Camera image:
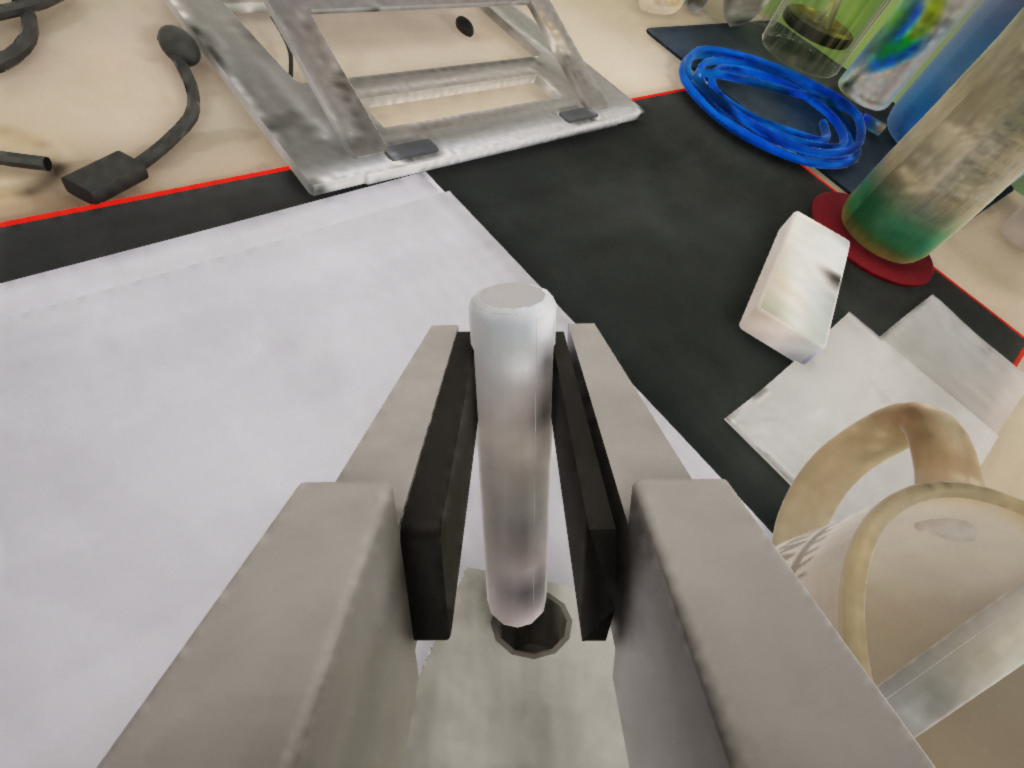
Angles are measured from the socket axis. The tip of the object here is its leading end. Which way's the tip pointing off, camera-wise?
Away from the camera.
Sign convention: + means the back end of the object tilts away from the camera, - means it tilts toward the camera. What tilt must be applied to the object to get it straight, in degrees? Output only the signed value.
+7
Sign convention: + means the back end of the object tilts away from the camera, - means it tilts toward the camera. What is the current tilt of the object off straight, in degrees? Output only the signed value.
-7
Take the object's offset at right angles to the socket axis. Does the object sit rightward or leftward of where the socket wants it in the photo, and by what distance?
Leftward, 3 mm
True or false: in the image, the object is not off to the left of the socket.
False
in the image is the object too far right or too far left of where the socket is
too far left
